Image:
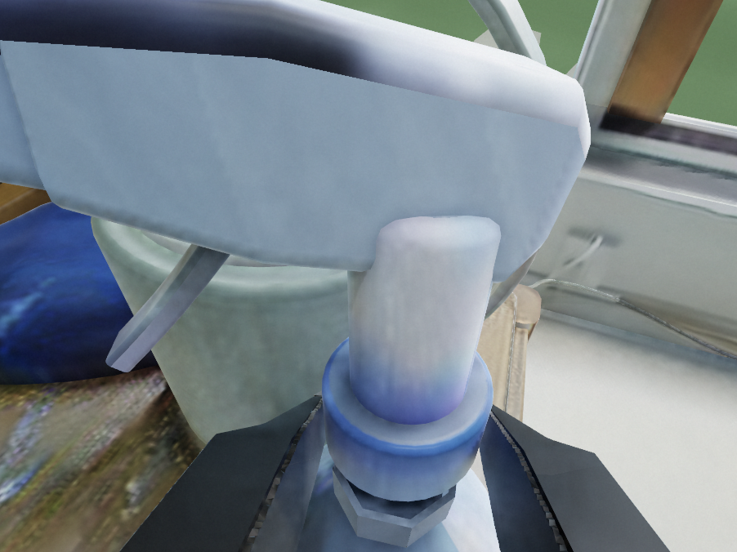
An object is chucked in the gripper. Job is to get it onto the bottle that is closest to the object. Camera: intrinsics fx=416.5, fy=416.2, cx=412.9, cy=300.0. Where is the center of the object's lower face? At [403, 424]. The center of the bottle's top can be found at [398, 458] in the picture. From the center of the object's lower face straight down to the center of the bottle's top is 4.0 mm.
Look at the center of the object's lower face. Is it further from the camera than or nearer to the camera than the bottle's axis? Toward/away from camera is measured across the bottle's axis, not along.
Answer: further
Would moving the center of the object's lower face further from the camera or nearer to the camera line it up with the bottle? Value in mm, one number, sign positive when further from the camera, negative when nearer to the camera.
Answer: -5.5
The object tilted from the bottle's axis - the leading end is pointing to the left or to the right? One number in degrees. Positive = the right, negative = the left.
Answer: 2
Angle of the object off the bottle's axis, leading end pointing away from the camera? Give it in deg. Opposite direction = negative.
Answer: -5
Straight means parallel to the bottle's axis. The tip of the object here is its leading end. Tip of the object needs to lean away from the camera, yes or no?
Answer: Yes
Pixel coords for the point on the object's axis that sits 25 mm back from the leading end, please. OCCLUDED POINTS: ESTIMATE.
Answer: [412, 339]
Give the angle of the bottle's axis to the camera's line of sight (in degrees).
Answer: 25
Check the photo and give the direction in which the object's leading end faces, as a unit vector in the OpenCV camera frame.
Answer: [-0.08, 0.78, 0.62]
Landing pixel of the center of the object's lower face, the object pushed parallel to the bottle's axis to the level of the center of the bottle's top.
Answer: [401, 434]
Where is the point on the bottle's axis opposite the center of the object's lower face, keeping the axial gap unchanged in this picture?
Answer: [400, 449]
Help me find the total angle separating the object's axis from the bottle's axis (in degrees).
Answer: 6
